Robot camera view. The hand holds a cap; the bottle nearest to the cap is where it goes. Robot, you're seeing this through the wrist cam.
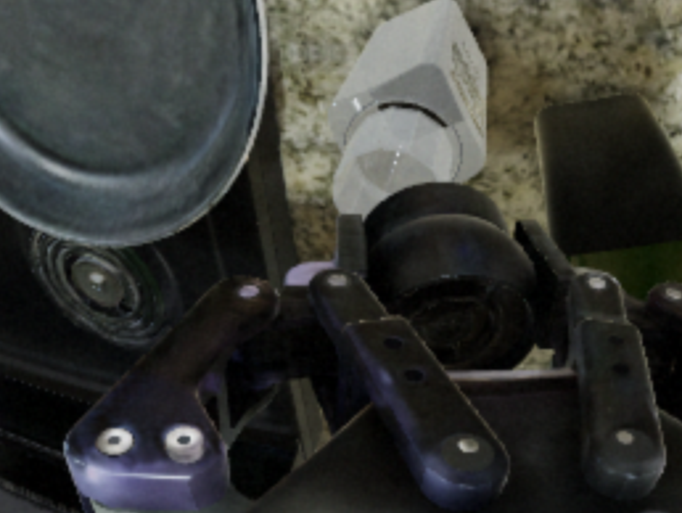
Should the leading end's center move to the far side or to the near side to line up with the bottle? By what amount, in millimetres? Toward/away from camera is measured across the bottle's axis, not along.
far side, 6.0 mm
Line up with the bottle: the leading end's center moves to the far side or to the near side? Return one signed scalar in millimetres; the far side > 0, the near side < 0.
6.0
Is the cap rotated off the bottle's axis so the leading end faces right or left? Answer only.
left
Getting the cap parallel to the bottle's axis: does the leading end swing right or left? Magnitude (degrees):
right, 14°
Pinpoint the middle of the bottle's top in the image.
[388, 197]
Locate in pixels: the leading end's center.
[432, 245]
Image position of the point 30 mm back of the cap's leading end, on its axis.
[446, 316]
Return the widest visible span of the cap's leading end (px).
153 px
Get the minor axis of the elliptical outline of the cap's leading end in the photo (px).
116 px
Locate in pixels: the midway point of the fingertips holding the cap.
[436, 241]
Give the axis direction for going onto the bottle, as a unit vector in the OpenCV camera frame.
[0.26, -0.50, 0.82]
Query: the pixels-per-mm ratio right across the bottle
2.8
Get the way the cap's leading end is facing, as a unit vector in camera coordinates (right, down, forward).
[0.01, -0.54, 0.84]
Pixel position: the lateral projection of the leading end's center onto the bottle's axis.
[373, 247]
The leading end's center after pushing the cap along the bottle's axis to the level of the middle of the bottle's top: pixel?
[440, 194]
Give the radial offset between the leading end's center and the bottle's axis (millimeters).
18.6 mm
